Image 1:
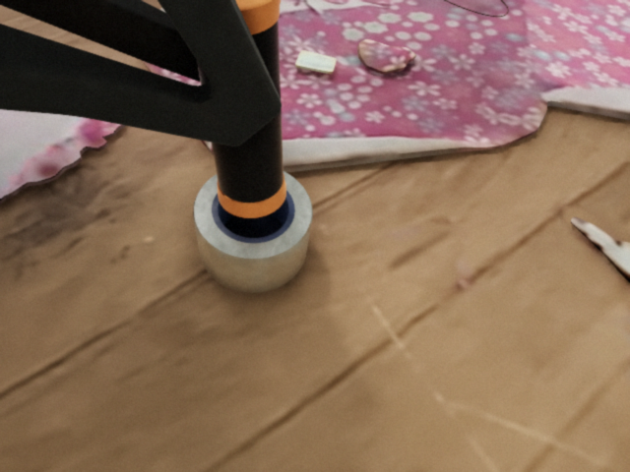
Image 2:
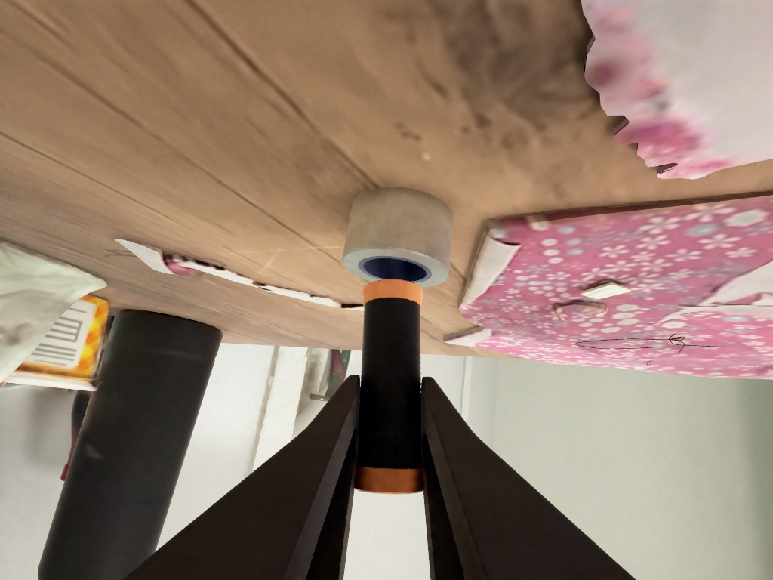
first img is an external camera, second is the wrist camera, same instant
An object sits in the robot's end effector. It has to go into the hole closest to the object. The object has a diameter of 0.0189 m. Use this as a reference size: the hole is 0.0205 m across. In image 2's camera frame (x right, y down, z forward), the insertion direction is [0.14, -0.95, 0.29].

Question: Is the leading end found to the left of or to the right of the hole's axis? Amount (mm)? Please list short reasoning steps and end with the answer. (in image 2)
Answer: Leading end at (392, 289), hole at (394, 270)
Gap along the axis ≈ 6.6 mm
Pushed straight in, it lands at (395, 270)
Its miss has a component of 0.6 px right
Scale that way ≈ 3.09 px/mm
Offset = 0.6 / 3.09 = 0.2 mm
So: right, 0.2 mm
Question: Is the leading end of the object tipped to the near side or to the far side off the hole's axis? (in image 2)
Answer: far side
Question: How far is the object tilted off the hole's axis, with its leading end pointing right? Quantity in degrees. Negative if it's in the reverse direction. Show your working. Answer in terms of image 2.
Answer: Leading end at (392, 289)
50 mm back along its center line: (389, 461)
If it were straight, that would be at (368, 458)
The difference has a component of 20.9 px right
At about 3.62 px/mm, that's 20.9 / 3.62 = 5.8 mm
Its rear end leans asin(5.8 / 50) = 7° that way, so its leading end points left
So: -7
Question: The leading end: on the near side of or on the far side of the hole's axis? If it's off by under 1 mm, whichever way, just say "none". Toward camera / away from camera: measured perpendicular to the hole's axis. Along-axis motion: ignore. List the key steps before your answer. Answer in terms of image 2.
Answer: Image 2: leading end at (392, 289), hole at (394, 270)
Image 1: leading end at (252, 194), hole at (253, 208)
Let g be the gap along the axis, d the offset away from image 2's camera, and s the offset to the right in image 2
s ≈ 0.2 mm
In image 2 it looks 6.1 mm out along the axis: 0.94 g + 0.34 d = 6.1
In image 1 it looks -0.3 mm across the axis (right is positive): 1.0 d - 0.05 s = -0.3
Solving: g = 6.6 mm, d = -0.3 mm
So: none
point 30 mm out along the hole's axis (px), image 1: (253, 134)
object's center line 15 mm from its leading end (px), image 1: (248, 153)
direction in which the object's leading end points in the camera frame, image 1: [-0.03, 0.63, 0.77]
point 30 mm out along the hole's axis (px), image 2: (381, 363)
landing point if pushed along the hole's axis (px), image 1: (252, 207)
